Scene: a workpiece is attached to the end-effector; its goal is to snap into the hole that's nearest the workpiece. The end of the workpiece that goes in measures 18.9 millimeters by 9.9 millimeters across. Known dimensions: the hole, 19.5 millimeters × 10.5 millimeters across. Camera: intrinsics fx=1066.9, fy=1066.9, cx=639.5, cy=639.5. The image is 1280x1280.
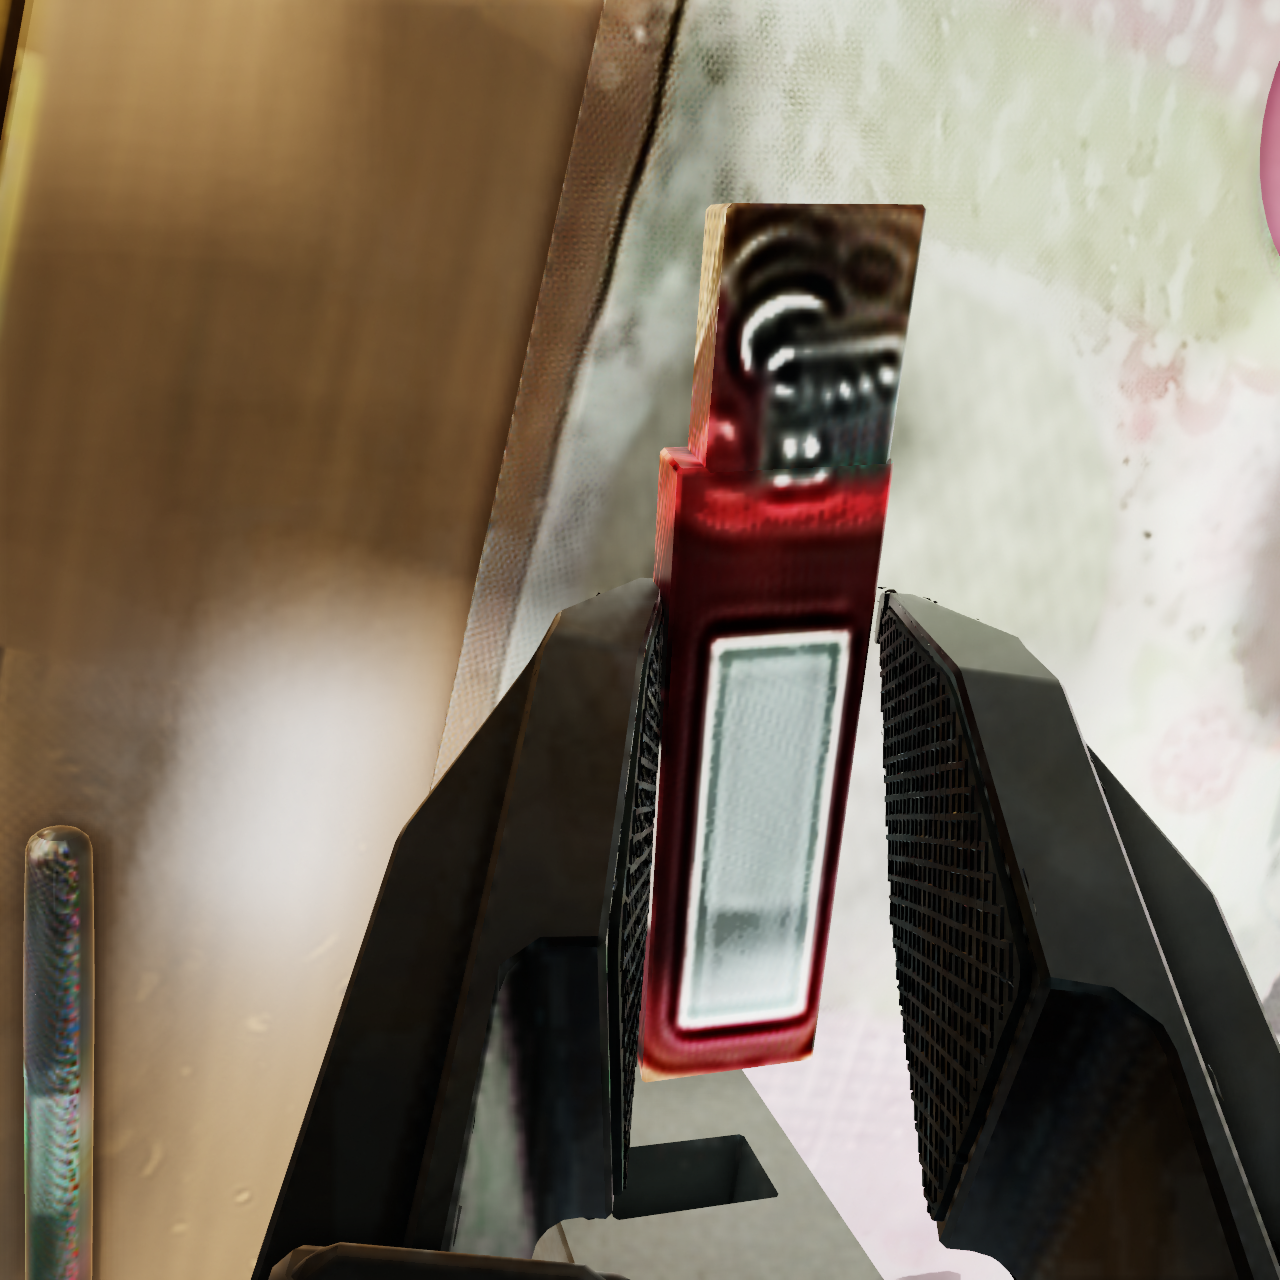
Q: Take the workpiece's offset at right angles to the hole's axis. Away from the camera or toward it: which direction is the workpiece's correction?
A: Toward the camera.

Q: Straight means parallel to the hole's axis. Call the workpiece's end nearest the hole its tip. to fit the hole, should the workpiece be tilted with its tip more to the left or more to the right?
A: left

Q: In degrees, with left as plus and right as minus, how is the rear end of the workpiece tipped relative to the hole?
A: +4°

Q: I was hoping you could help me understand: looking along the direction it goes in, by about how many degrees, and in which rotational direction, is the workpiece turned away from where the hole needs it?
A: 9° clockwise

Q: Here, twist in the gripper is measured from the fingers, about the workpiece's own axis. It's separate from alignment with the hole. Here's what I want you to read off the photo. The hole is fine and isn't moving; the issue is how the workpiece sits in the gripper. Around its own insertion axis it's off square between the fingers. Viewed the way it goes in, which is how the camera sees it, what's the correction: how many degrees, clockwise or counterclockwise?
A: 13 degrees clockwise

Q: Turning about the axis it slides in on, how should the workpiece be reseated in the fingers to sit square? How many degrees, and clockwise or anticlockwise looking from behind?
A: 13 degrees clockwise

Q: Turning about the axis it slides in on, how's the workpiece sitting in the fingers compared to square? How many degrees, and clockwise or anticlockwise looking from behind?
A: 13 degrees anticlockwise

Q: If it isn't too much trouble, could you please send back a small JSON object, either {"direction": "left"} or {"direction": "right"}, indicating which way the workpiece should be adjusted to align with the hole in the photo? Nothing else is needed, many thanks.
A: {"direction": "left"}

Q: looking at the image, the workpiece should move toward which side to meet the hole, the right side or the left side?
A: the left side

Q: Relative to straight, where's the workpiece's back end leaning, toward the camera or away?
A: It's leaning toward the camera.
